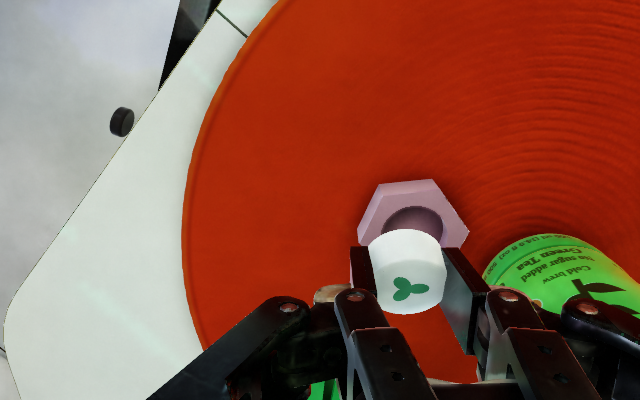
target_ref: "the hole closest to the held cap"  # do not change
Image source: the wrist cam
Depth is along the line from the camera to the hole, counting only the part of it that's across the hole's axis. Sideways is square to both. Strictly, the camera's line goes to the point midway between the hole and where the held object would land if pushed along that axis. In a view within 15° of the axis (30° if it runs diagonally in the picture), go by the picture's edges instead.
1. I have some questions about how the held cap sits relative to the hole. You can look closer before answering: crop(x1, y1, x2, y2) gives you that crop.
crop(330, 140, 520, 330)
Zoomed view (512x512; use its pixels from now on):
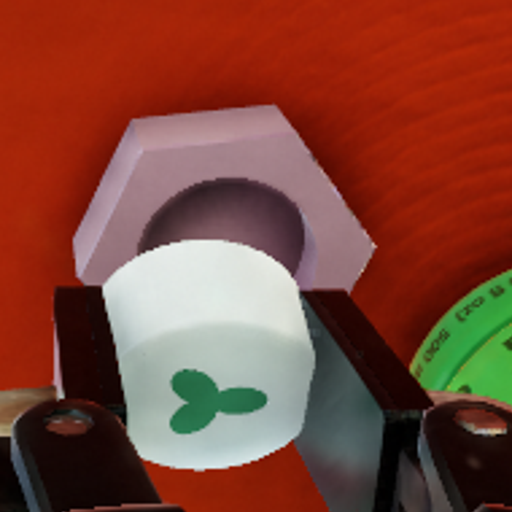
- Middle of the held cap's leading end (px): (194, 316)
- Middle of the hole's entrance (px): (226, 263)
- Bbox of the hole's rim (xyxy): [135, 177, 317, 344]
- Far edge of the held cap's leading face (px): (224, 382)
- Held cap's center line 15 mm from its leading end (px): (209, 394)
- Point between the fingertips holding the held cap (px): (199, 354)
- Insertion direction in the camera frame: [0.03, -0.31, 0.95]
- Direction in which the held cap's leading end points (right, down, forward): [0.01, -0.60, 0.80]
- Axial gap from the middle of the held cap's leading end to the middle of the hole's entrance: 39.5 mm
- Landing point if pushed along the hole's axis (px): (162, 219)

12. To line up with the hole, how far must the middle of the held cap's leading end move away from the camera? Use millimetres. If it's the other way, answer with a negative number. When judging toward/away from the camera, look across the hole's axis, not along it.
12.0

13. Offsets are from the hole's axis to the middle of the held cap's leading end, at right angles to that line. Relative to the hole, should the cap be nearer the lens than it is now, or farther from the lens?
Farther

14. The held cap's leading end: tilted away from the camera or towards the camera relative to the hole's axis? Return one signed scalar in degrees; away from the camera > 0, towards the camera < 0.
-18
